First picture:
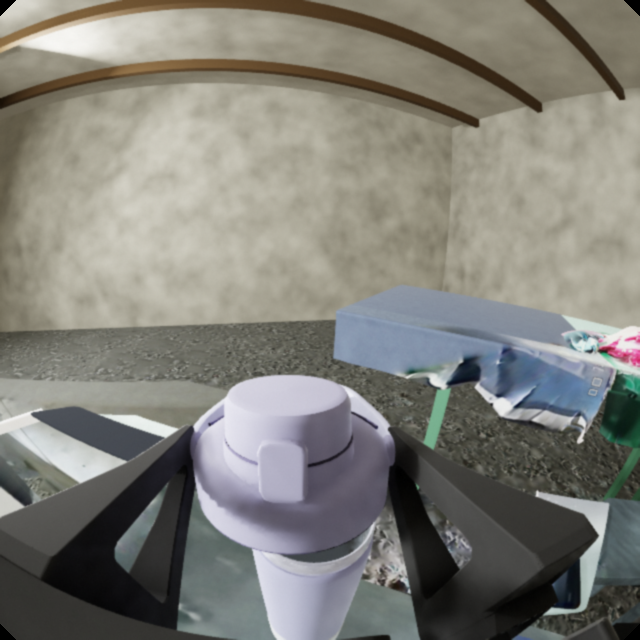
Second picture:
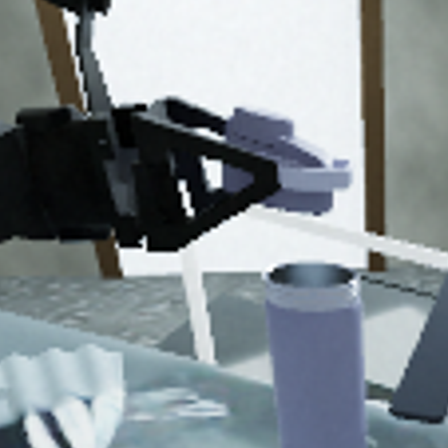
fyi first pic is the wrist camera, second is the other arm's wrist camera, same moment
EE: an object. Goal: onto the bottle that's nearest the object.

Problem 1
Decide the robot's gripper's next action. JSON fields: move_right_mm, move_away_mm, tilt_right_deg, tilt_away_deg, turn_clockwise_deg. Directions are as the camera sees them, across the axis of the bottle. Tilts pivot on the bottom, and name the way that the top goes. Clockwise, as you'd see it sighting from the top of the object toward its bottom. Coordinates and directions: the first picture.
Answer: {"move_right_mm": 9.4, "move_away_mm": 19.4, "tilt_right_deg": 2, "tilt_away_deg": -10, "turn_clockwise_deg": 0}
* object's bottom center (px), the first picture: (292, 487)
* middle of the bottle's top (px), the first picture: (313, 512)
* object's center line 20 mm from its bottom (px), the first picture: (290, 443)
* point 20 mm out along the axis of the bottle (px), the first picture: (314, 488)
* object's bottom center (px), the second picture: (278, 198)
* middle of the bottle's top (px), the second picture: (311, 273)
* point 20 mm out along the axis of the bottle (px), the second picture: (309, 240)
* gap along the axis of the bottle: 41.4 mm
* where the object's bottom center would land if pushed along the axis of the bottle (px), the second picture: (284, 268)
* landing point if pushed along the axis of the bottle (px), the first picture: (292, 542)
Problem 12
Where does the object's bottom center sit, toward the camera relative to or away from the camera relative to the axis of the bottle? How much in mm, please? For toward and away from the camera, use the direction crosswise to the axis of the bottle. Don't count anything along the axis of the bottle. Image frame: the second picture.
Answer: away, 12.4 mm
